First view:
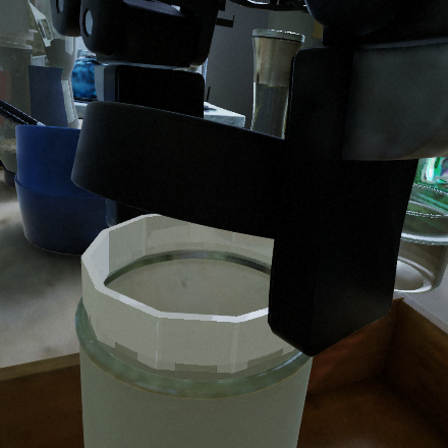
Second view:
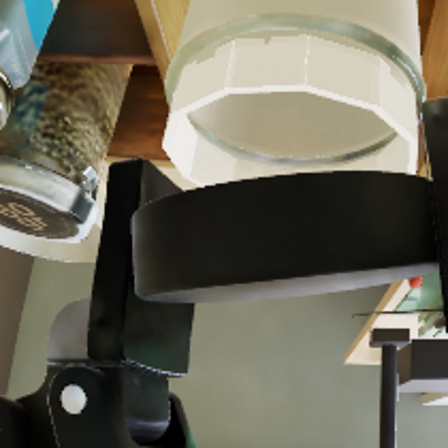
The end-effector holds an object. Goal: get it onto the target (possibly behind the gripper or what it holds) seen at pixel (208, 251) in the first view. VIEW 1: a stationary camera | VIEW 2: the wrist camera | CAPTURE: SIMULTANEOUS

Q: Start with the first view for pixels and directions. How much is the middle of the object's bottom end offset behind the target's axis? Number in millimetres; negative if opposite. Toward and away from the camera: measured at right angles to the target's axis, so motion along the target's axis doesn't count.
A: 0
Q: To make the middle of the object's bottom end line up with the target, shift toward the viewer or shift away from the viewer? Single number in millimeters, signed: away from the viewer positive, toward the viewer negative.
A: 0
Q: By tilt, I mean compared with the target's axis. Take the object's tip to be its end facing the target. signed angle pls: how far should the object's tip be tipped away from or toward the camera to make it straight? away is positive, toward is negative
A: +13°
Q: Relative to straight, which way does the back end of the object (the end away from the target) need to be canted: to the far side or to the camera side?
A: Camera side
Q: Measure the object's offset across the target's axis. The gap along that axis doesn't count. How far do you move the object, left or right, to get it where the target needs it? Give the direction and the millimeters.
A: 1 mm left
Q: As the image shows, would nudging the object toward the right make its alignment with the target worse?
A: Yes
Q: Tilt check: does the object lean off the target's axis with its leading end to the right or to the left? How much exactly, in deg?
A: 8° left
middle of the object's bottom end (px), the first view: [216, 208]
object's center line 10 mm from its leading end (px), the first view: [228, 155]
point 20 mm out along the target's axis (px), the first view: [216, 149]
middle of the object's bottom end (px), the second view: [285, 211]
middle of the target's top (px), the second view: [289, 162]
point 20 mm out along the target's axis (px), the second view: [280, 272]
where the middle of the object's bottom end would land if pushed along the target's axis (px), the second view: [289, 164]
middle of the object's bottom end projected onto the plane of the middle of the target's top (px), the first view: [212, 251]
